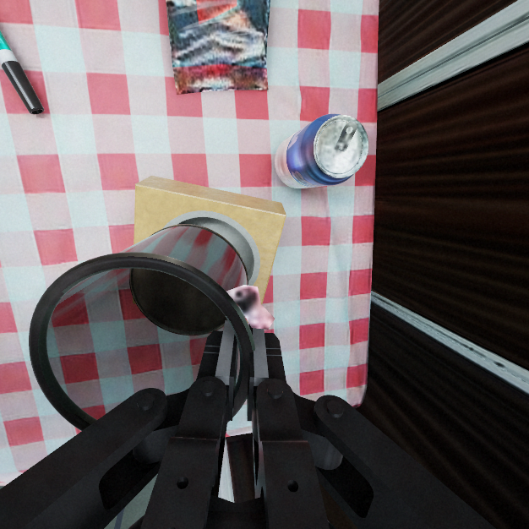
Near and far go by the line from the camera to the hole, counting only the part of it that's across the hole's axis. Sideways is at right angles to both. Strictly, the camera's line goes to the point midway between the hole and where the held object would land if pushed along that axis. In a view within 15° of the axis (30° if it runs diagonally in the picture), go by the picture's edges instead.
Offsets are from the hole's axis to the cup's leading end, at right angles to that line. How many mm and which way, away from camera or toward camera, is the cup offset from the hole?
13 mm toward the camera.
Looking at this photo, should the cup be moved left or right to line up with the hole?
It should be moved right.
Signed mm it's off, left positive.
8 mm
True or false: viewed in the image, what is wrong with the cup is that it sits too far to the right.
False
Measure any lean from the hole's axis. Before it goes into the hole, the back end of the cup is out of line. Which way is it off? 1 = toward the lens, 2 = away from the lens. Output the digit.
1
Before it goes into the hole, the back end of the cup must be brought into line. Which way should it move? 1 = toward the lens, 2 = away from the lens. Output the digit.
2
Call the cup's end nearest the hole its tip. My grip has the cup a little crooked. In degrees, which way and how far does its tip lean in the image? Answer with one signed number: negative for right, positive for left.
-4°
